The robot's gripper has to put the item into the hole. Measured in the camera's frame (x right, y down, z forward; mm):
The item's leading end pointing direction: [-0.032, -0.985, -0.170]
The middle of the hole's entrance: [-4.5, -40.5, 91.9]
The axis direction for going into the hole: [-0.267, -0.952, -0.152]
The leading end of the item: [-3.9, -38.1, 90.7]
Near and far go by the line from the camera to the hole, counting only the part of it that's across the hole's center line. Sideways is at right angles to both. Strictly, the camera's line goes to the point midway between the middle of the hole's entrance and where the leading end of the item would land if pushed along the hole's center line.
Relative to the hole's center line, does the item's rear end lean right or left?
Left

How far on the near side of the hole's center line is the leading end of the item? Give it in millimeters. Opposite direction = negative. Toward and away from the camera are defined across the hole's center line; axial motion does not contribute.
2

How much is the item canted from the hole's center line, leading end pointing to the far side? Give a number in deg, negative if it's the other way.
0
